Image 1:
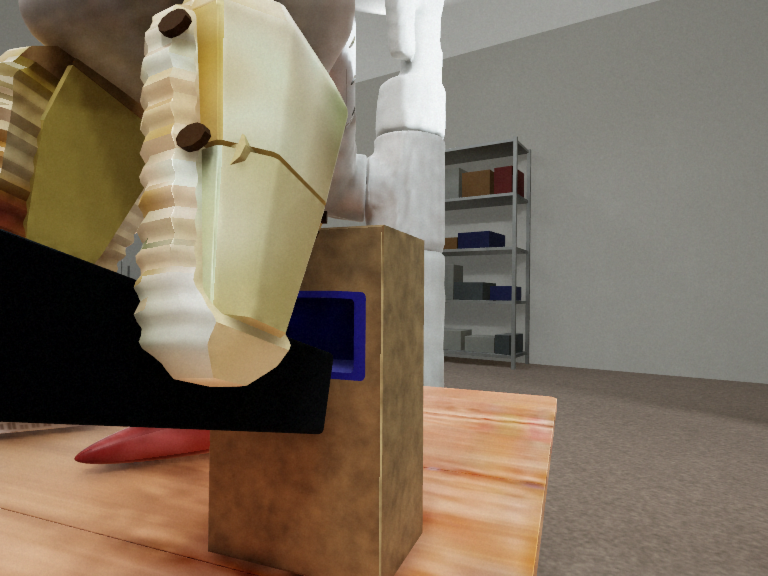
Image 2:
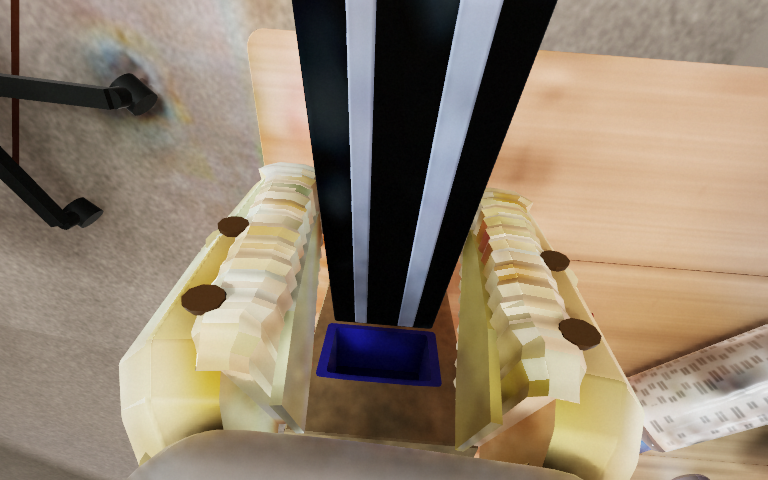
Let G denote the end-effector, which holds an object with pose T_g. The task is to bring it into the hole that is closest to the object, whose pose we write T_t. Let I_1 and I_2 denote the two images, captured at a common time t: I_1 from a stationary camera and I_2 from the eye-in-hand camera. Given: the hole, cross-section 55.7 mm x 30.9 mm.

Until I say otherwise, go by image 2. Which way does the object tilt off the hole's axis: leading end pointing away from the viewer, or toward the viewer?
Away
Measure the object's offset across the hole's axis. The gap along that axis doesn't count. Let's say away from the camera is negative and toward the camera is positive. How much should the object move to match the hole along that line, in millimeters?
+20 mm
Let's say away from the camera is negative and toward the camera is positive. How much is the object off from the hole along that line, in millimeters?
-20 mm
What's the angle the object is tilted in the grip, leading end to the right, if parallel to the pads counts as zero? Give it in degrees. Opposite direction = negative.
0
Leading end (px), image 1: x=268, y=387
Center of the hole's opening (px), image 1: x=295, y=333
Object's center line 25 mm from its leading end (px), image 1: x=227, y=380
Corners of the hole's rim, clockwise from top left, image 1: x=242, y=296, x=354, y=297, x=353, y=373, x=241, y=365
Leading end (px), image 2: x=384, y=302
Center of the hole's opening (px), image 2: x=380, y=352
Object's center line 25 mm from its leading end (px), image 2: x=387, y=278
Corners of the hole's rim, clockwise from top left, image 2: x=336, y=327, x=427, y=335, x=431, y=382, x=325, y=372
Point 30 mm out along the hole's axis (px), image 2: x=384, y=315
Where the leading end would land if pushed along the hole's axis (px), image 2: x=382, y=325
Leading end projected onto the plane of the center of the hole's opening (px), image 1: x=294, y=380
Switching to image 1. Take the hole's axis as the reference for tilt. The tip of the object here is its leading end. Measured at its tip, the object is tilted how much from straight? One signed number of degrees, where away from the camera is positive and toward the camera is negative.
+4°
